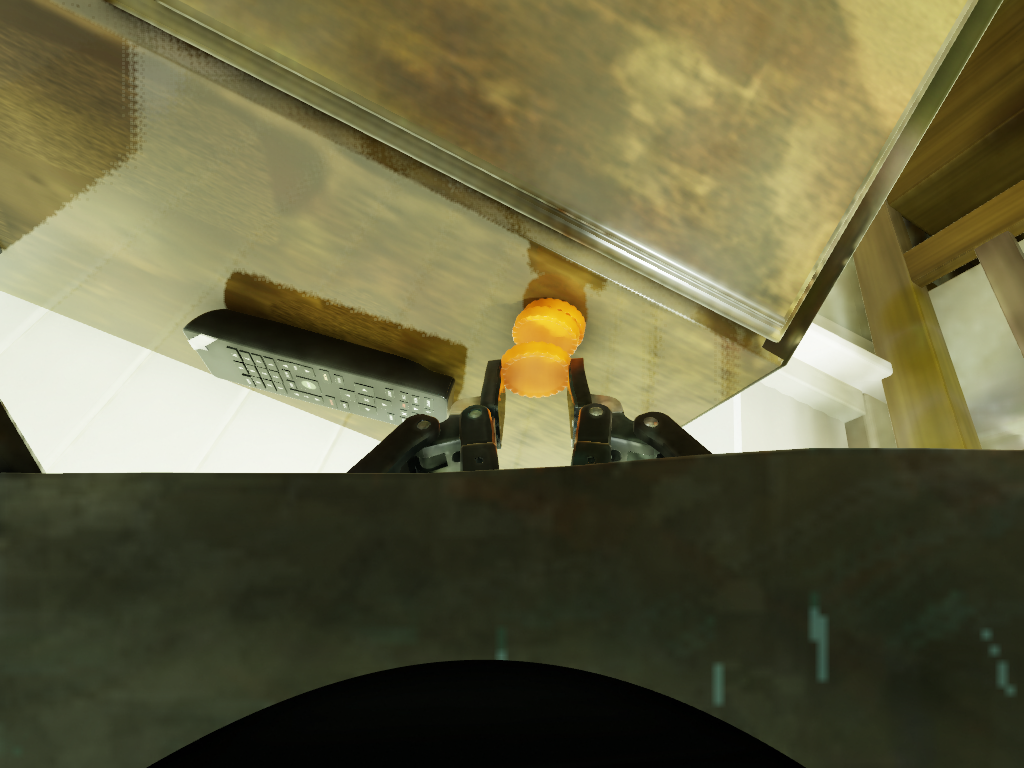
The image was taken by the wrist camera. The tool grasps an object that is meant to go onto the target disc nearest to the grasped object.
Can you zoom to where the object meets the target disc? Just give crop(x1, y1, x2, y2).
crop(440, 250, 600, 410)
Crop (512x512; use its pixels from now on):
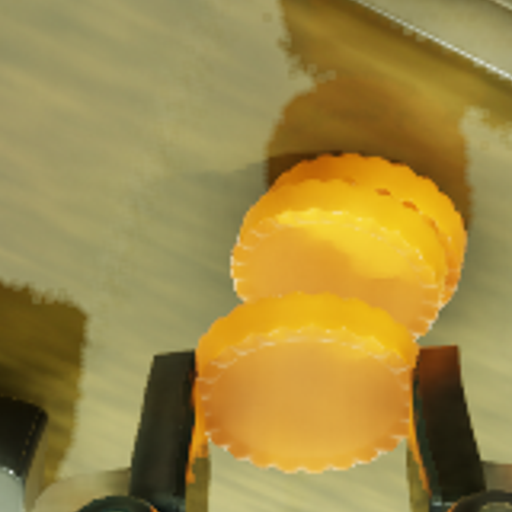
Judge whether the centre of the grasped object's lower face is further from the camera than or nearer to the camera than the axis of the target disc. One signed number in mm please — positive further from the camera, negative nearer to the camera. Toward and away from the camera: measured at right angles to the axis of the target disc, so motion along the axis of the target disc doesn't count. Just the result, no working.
-4.2
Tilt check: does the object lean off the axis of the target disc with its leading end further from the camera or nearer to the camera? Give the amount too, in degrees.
further, 4°
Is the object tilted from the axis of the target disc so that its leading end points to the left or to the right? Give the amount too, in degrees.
left, 12°
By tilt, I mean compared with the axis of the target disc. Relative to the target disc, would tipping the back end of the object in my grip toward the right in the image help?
No
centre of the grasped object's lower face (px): (306, 367)
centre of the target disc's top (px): (333, 288)
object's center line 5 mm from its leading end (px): (306, 395)
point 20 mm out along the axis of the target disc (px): (304, 393)
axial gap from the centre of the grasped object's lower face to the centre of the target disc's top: 18.8 mm
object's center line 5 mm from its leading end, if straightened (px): (299, 395)
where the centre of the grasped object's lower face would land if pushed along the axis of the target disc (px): (334, 269)
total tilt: 13°
